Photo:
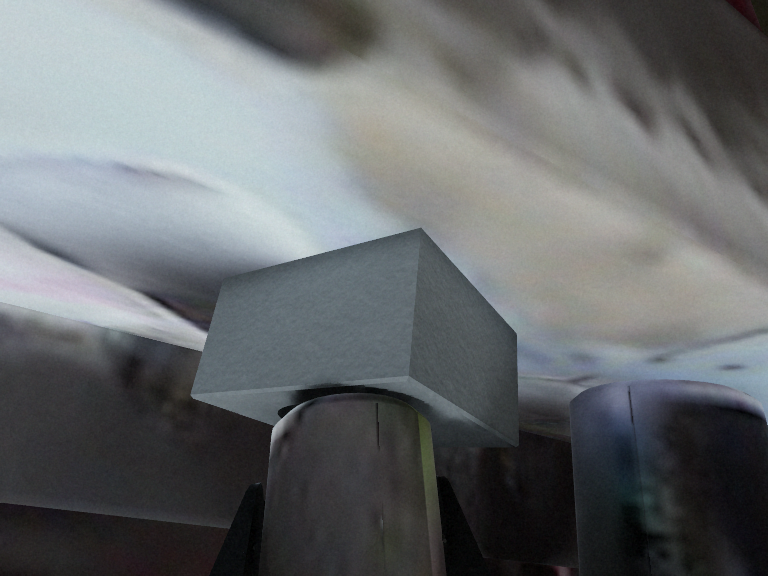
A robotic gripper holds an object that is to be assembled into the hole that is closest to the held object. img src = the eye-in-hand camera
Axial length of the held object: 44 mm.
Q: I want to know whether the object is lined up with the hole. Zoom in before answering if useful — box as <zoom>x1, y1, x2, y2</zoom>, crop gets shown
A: <zoom>160, 166, 570, 576</zoom>
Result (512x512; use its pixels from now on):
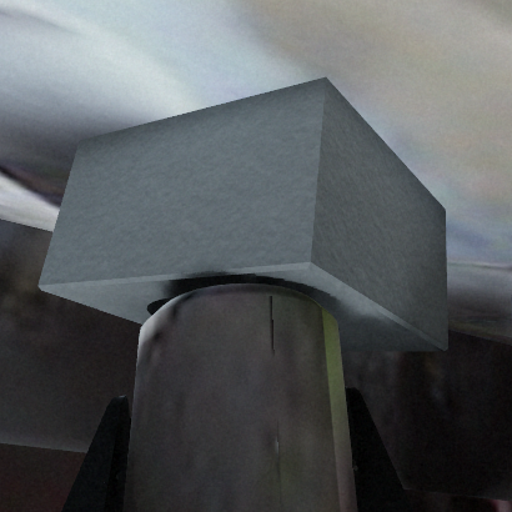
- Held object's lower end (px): x=239, y=317
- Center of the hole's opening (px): x=242, y=321
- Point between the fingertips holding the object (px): x=240, y=401
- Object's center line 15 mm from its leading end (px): x=239, y=437
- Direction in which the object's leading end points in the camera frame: [-0.04, -0.80, 0.60]
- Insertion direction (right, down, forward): [0.10, -0.88, 0.46]
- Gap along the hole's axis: 2.9 mm
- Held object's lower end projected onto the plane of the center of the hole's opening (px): x=242, y=296
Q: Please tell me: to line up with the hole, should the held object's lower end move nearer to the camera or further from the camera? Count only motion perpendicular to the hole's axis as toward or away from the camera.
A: Further
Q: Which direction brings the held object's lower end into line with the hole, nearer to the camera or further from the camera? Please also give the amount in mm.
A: Further, 16.5 mm
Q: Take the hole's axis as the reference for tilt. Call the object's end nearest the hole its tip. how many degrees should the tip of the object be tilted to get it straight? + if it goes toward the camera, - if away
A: +10°
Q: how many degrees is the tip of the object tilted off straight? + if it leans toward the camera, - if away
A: -10°
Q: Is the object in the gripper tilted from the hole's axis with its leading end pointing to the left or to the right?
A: Left
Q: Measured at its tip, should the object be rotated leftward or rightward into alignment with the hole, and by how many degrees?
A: Rightward, 7°
